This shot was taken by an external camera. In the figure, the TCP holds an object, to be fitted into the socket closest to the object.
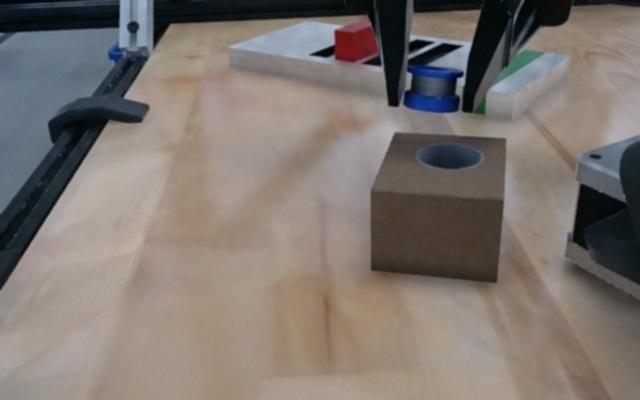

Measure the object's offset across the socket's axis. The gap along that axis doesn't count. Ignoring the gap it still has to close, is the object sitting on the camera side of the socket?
No
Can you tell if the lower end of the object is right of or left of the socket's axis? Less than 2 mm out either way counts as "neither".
left
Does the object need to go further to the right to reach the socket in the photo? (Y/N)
Y
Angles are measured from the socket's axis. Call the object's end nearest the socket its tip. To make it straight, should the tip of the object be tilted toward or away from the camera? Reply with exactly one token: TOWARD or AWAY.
AWAY
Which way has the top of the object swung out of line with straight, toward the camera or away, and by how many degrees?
Away from the camera, 10°
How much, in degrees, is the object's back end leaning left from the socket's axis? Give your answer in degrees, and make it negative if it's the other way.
-5
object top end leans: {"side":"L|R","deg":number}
{"side":"R","deg":5}
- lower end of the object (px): (430, 107)
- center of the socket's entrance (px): (449, 156)
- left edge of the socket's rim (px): (418, 155)
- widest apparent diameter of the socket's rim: 63 px
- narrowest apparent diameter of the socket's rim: 24 px
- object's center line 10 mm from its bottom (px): (434, 79)
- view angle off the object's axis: 81°
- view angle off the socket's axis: 67°
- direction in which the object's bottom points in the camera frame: [-0.08, 0.95, 0.29]
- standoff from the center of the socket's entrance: 16.2 mm
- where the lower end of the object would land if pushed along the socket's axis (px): (429, 149)
